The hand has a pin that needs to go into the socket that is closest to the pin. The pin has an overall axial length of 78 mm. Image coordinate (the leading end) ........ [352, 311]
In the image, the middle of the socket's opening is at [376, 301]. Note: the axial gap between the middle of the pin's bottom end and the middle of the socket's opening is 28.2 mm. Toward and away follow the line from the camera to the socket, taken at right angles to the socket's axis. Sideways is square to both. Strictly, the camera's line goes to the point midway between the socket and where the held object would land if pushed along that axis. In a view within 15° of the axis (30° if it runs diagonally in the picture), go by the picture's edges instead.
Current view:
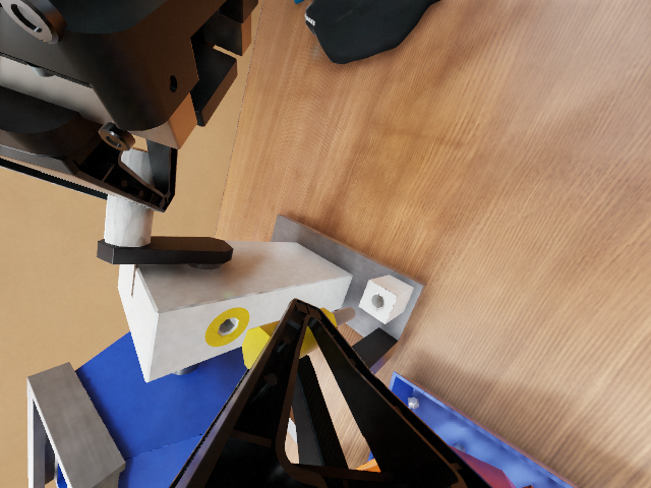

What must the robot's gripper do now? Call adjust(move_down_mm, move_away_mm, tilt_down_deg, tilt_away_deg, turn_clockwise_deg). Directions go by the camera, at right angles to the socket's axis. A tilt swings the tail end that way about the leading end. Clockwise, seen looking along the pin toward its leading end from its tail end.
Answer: adjust(0.2, -4.1, 1, 8, 0)
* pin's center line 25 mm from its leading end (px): [333, 319]
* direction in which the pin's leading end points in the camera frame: [0.53, 0.10, 0.84]
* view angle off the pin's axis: 27 degrees
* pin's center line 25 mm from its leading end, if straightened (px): [329, 322]
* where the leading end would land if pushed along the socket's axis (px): [372, 303]
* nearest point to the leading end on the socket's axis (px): [357, 310]
